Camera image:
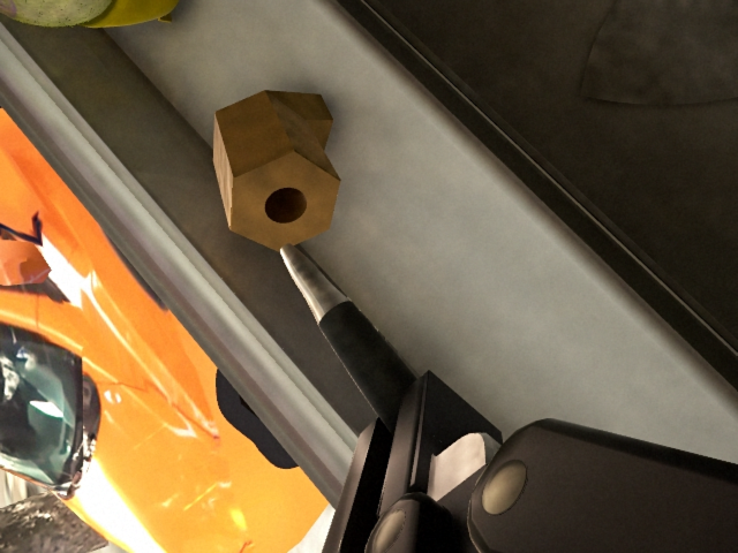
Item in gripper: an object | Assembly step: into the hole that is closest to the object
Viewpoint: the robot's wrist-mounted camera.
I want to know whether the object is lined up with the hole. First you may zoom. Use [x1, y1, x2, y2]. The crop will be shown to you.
[190, 120, 410, 340]
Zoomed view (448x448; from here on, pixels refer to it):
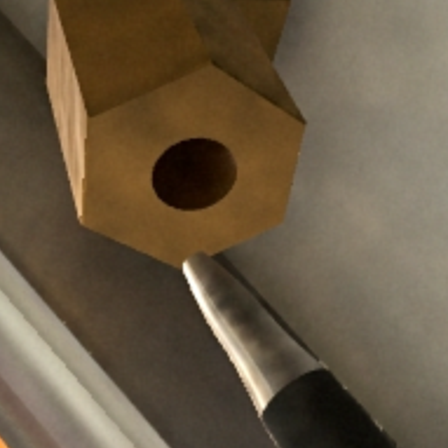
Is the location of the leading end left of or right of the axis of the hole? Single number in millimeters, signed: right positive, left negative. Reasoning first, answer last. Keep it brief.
Leading end at (193, 260), hole at (195, 175)
Gap along the axis ≈ 17.9 mm
Pushed straight in, it lands at (165, 181)
Its miss has a component of 30.3 px left
Scale that way ≈ 7.08 px/mm
Offset = 30.3 / 7.08 = 4.3 mm
=> -4.3
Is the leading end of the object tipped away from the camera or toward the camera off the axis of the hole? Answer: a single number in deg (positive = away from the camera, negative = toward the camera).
-17
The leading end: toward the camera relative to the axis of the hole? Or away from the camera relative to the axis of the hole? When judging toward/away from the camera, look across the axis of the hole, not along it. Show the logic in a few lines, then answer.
Leading end at (193, 260), hole at (195, 175)
Gap along the axis ≈ 17.9 mm
Pushed straight in, it lands at (165, 181)
Its miss has a component of 4.1 px toward the camera
Scale that way ≈ 5.78 px/mm
Offset = 4.1 / 5.78 = 0.7 mm
=> Toward
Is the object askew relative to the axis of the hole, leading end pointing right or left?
Left
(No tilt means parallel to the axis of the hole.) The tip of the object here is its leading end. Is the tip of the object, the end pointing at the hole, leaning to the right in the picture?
No
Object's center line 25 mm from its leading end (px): (302, 405)
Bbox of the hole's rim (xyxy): [151, 137, 237, 210]
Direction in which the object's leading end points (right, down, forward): [-0.59, -0.71, 0.38]
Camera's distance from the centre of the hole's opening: 13.5 cm
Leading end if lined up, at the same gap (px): (226, 252)
